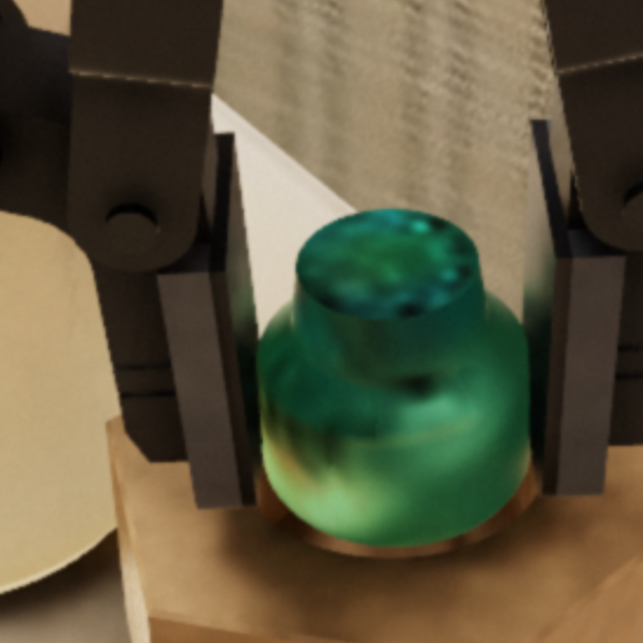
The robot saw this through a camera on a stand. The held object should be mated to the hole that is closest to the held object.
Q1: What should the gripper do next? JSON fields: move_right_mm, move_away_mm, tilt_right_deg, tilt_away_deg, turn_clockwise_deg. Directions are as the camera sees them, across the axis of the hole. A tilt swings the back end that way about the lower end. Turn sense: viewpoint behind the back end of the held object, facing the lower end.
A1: {"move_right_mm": -0.7, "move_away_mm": 1.8, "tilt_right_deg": 2, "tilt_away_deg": 8, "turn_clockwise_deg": 0}
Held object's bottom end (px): (396, 451)
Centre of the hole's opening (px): (391, 459)
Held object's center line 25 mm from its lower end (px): (387, 284)
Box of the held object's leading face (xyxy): [265, 363, 531, 551]
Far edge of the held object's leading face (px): (394, 363)
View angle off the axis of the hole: 54°
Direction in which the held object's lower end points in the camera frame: [0.07, 0.84, 0.54]
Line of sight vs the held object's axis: 46°
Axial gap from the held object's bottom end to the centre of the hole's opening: 2.4 mm
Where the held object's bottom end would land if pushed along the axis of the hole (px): (397, 468)
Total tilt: 8°
